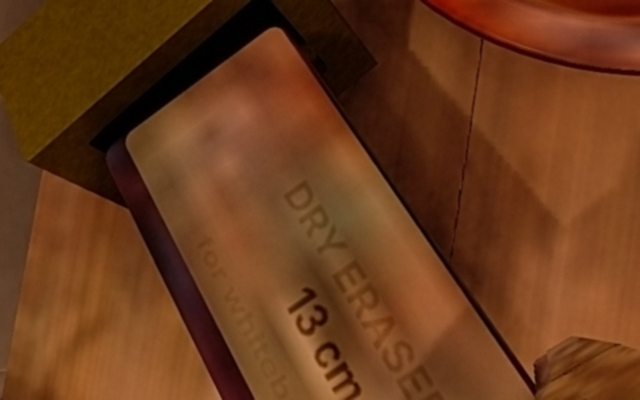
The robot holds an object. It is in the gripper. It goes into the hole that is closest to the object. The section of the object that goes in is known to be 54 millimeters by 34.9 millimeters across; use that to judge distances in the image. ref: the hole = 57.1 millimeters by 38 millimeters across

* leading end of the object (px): (218,112)
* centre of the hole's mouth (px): (215,103)
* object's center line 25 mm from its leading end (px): (262,187)
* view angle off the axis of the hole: 48°
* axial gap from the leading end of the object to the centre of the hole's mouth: 4 mm
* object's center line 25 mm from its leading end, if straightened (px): (259,181)
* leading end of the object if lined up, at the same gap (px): (221,113)
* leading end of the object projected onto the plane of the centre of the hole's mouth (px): (213,103)
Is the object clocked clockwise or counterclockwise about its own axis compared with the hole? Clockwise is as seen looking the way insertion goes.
clockwise
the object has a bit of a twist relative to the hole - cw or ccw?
cw
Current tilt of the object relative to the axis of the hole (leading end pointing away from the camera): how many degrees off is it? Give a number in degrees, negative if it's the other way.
-8
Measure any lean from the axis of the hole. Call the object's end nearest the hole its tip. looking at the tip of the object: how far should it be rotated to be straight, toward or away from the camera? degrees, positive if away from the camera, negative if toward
+8°
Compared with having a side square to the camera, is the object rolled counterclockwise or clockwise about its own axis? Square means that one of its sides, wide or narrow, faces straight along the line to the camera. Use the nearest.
counterclockwise
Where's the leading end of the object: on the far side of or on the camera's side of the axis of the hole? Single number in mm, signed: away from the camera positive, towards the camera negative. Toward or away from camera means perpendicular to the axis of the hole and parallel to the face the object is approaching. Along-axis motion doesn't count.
0
